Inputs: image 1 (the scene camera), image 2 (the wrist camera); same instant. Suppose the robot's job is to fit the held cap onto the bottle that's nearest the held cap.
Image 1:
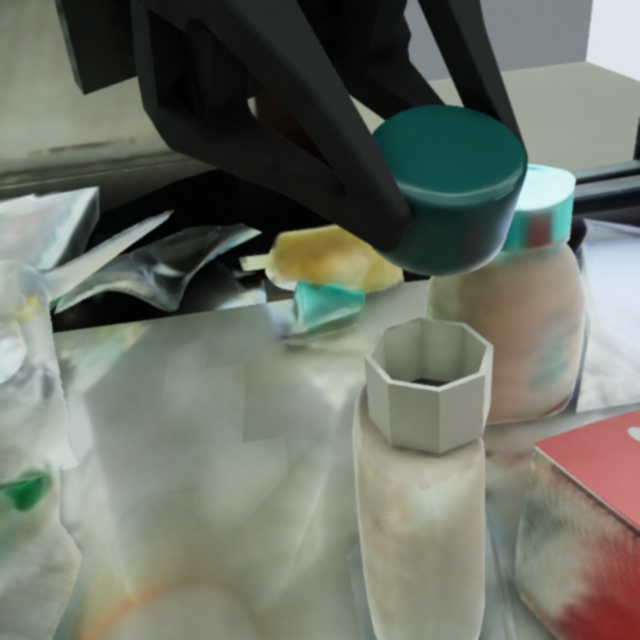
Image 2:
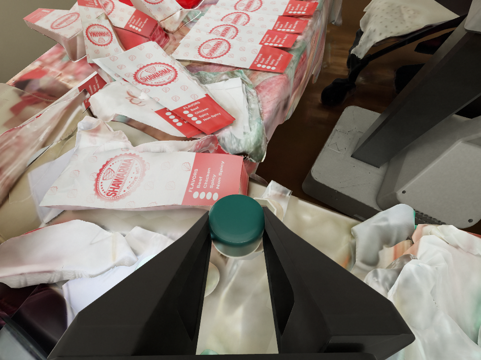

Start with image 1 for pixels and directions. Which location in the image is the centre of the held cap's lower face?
(433, 221)

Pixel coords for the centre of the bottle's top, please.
(428, 351)

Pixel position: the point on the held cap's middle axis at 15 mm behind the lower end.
(442, 174)

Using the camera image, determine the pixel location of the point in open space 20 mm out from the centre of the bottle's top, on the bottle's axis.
(428, 276)

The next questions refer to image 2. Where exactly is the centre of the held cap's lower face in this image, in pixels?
(236, 232)

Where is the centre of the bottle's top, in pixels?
(259, 213)

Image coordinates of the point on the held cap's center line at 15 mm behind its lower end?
(236, 221)

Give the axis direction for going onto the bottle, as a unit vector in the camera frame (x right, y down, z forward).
[0.11, 0.39, 0.91]

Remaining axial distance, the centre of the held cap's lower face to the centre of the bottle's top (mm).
22.3 mm

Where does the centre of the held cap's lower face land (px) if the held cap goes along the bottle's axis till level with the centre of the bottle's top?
(240, 234)

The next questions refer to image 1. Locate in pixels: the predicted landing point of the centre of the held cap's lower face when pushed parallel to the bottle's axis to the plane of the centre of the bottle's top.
(433, 299)

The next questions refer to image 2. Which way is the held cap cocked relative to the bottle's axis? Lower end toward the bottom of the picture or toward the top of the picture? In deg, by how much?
21° down

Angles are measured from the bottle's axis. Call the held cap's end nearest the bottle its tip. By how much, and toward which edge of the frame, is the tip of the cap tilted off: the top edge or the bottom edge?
21° toward the bottom edge

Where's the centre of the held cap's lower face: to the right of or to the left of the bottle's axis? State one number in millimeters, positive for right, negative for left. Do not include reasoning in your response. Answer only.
-16.5

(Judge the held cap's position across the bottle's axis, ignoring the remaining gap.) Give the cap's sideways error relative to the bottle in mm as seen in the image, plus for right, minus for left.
-16.5 mm

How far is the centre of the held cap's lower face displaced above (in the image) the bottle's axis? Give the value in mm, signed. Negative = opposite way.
-17.4

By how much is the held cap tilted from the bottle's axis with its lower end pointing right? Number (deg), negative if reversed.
-7

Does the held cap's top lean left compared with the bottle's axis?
no

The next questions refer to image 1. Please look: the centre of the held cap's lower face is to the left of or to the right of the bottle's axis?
right

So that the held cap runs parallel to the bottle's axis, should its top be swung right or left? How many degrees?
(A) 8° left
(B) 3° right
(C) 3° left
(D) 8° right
A

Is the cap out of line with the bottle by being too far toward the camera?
No

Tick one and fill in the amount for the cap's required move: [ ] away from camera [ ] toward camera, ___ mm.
Toward camera, 23.9 mm
